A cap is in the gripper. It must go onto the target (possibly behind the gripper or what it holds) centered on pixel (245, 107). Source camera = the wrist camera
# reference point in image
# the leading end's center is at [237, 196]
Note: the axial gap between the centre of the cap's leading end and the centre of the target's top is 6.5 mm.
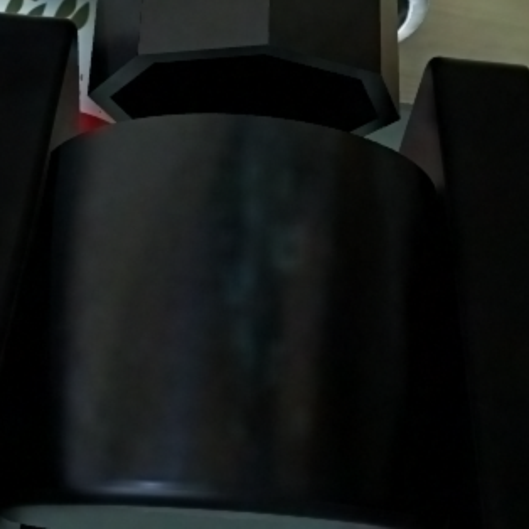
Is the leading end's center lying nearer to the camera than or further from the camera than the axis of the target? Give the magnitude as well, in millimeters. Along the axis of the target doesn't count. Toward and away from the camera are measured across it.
nearer, 0.6 mm
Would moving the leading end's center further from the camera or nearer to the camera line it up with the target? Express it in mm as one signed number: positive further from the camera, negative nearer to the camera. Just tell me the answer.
0.6
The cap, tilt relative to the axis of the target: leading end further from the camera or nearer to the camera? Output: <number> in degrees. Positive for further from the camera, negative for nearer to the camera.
4
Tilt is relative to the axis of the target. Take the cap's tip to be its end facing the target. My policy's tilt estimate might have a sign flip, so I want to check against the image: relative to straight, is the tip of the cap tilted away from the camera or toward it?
The tip is tilted away from the camera.
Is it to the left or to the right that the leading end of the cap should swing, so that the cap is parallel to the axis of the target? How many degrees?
left, 1°
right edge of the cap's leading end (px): [435, 208]
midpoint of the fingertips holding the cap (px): [239, 125]
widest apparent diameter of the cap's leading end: 397 px
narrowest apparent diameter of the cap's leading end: 142 px
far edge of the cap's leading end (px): [235, 255]
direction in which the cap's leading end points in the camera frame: [0.06, -0.88, 0.47]
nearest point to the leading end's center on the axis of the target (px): [241, 198]
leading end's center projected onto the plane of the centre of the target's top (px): [241, 104]
